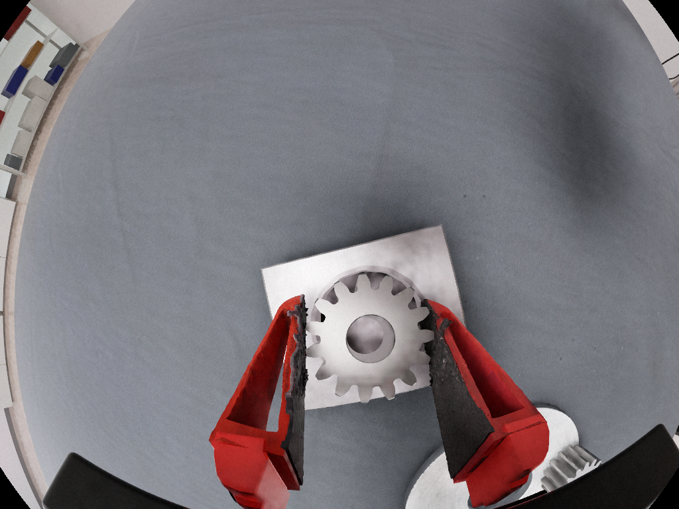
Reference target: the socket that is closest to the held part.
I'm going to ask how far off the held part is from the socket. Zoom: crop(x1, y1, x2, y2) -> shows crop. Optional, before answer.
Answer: crop(270, 240, 460, 430)
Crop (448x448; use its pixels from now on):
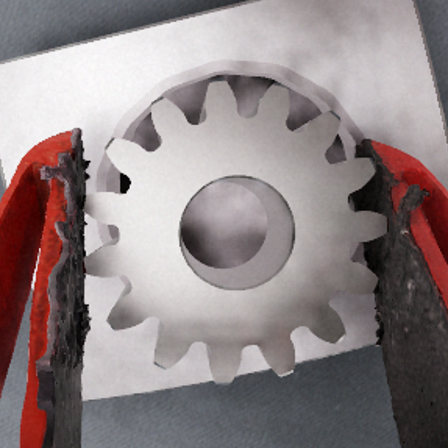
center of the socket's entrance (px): [236, 202]
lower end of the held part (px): [223, 225]
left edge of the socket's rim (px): [105, 200]
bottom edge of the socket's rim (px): [234, 327]
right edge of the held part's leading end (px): [344, 222]
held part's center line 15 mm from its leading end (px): [231, 229]
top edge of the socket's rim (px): [236, 69]
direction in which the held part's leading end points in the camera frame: [0.02, 0.25, 0.97]
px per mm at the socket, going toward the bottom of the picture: 5.5
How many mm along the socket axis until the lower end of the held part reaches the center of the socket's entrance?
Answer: Hard to tell when looking along the axis: about 0 to 7 mm. A look from the side would help.
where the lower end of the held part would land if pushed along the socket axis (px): [223, 220]
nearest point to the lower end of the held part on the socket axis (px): [237, 206]
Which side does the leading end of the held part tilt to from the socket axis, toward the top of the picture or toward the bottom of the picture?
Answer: down
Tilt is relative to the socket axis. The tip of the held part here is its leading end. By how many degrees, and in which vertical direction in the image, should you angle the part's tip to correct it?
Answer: 9° up
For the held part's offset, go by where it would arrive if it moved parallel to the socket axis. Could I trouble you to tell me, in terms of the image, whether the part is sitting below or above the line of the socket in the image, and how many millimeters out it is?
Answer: Below, 3.4 mm
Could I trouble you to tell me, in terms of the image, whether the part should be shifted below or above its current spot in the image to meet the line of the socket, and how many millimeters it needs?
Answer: Above, 3.4 mm
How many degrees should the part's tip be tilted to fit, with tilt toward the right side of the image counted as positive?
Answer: 4°
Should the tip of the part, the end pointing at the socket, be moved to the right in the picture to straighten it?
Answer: Yes
